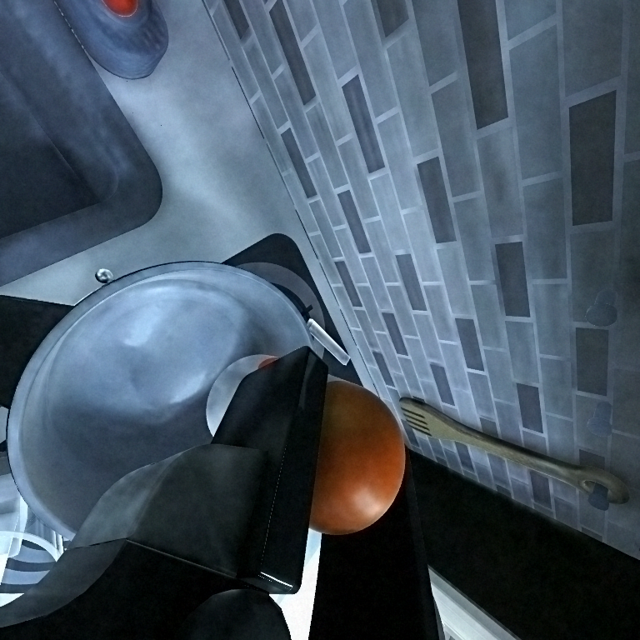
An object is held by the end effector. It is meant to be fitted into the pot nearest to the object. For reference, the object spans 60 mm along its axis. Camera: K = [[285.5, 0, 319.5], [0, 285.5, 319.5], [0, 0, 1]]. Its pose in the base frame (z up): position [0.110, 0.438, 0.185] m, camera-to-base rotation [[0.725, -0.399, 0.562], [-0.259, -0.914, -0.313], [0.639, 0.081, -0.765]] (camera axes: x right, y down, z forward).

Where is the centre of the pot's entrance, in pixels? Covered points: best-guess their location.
[211, 403]
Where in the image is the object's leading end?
[256, 402]
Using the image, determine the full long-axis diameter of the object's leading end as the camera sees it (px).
103
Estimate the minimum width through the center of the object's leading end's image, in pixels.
87
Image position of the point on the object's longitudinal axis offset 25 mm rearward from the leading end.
[289, 422]
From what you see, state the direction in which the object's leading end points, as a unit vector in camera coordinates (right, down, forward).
[-0.55, 0.02, 0.83]
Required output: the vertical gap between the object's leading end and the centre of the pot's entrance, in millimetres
36.5
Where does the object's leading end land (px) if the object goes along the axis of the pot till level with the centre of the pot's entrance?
[218, 377]
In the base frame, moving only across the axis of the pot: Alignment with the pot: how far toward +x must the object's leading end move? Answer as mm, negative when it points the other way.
-6.7
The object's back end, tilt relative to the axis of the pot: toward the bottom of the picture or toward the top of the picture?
Up
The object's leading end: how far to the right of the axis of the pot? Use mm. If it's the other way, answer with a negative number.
3.2
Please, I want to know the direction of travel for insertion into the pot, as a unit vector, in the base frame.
[0.00, 0.00, -1.00]
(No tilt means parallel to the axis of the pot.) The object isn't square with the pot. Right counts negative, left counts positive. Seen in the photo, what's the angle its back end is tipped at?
6°
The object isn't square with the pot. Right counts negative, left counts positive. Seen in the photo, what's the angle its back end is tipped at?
6°
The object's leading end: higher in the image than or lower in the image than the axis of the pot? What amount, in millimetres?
11.1 mm higher
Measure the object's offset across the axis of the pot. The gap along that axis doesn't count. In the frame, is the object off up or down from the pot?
up
